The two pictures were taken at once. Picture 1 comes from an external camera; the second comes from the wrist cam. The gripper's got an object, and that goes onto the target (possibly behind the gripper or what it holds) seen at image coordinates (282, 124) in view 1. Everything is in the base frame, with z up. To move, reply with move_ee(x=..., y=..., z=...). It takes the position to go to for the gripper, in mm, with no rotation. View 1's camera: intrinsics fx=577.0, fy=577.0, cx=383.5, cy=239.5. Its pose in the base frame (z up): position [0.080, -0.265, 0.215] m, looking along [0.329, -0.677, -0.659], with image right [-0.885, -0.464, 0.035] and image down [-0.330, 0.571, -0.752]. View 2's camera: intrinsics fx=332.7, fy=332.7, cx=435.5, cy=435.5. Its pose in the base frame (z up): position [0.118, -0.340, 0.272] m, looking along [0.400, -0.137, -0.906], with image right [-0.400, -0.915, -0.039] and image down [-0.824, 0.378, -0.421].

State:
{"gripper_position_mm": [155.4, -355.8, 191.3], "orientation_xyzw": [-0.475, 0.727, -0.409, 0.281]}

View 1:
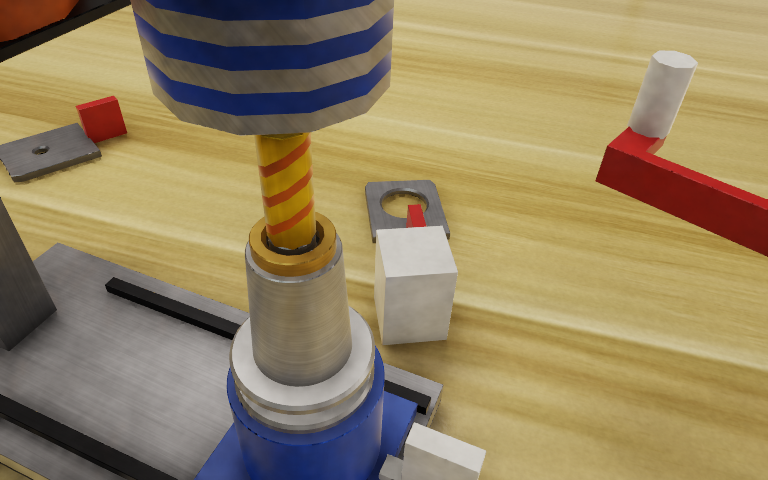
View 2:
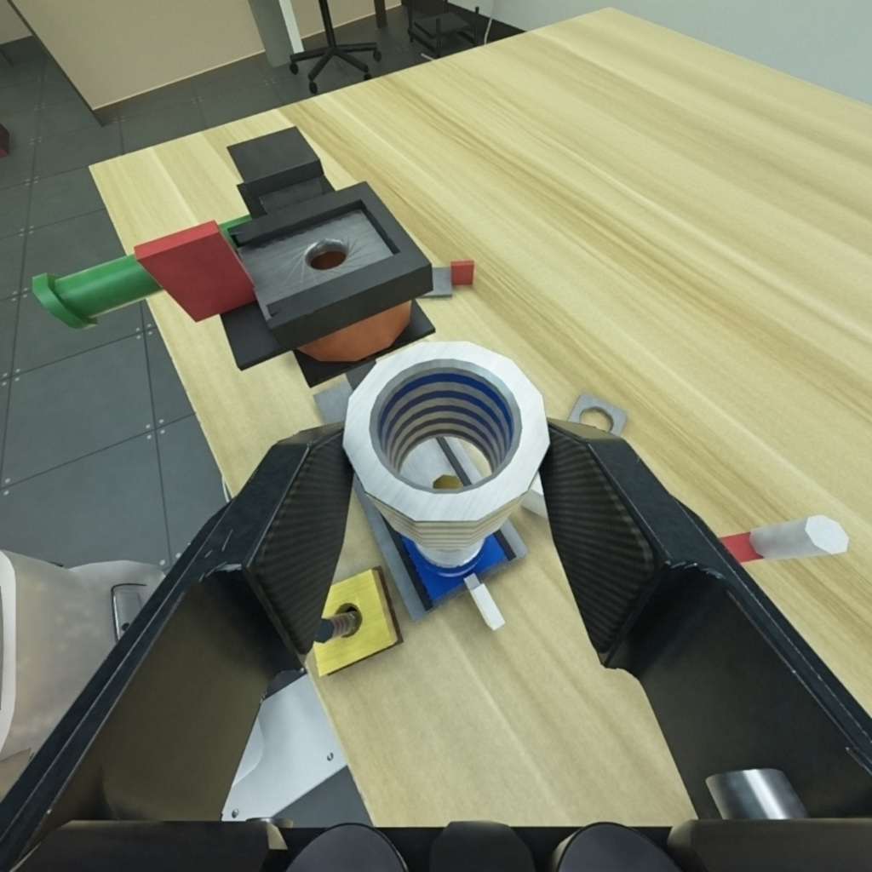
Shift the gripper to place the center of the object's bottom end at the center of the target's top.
move_ee(x=154.9, y=-356.1, z=180.4)

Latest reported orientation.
[-0.475, 0.727, -0.409, 0.281]
